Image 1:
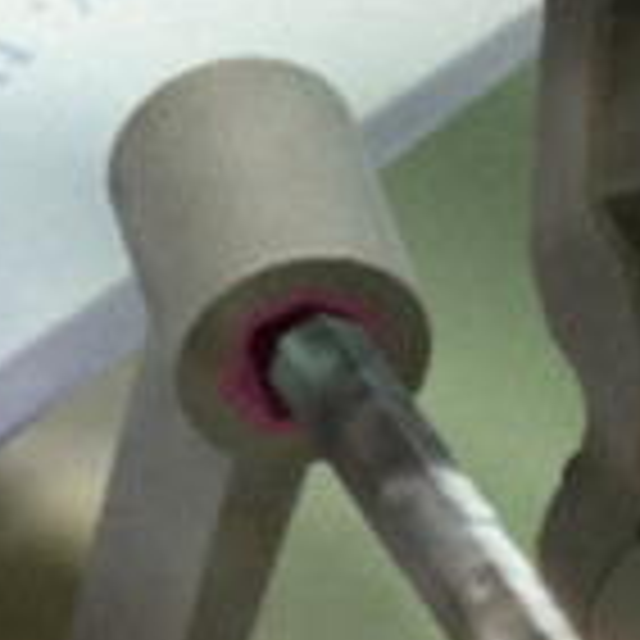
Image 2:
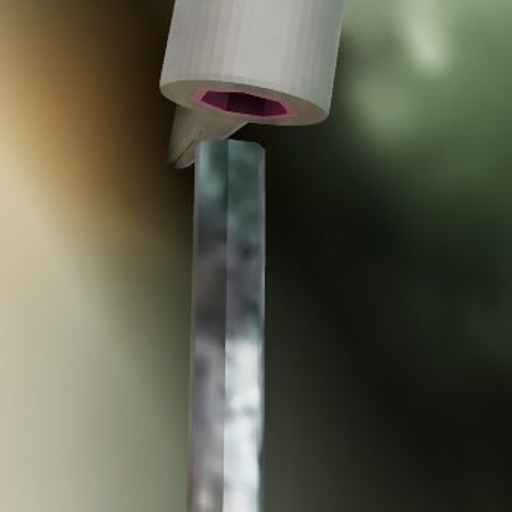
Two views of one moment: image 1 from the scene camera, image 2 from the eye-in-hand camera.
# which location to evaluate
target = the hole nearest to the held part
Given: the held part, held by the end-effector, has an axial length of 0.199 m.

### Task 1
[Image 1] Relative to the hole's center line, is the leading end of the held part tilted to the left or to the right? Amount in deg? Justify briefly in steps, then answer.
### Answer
Leading end at [318, 355]
20 mm back along its center line: [437, 551]
If it were straight, that would be at [390, 556]
The difference has a component of 45.9 px to the right
At about 16.88 px/mm, that's 45.9 / 16.88 = 2.7 mm
Its back end leans asin(2.7 / 20) = 8° that way, so its leading end points to the left
Final answer: Left, 8°
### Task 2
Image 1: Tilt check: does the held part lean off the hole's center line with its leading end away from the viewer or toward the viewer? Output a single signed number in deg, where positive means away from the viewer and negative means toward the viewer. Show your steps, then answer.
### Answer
If it were straight, the held part would be seen about 39° from end-on
It's seen about 43° from end-on
Its back end leans 43 - 39 = 4° away from the viewer, so its leading end points toward the viewer
Final answer: -4
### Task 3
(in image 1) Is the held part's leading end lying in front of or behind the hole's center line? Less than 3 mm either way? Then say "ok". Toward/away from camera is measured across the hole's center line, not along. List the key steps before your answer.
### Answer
Image 1: leading end at [318, 355], hole at [304, 362]
Image 2: leading end at [230, 145], hole at [243, 104]
Let g be the gap along the axis, d the offset away from image 1's camera, and s the offset to the right in image 1
s ≈ 1.0 mm
In image 1 it looks -0.1 mm out along the axis: 0.63 g + 0.77 d = -0.1
In image 2 it looks 3.9 mm out along the axis: 0.98 g + 0.2 d - 0.08 s = 3.9
Solving: g = 4.9 mm, d = -4.1 mm
Final answer: In front
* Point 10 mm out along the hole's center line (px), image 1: [338, 460]
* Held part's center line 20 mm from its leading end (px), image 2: [225, 374]
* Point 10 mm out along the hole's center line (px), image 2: [226, 206]
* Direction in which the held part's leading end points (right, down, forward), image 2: [0.01, -0.96, 0.27]
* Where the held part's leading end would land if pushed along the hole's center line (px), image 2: [239, 93]
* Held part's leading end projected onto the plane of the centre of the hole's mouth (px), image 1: [301, 307]
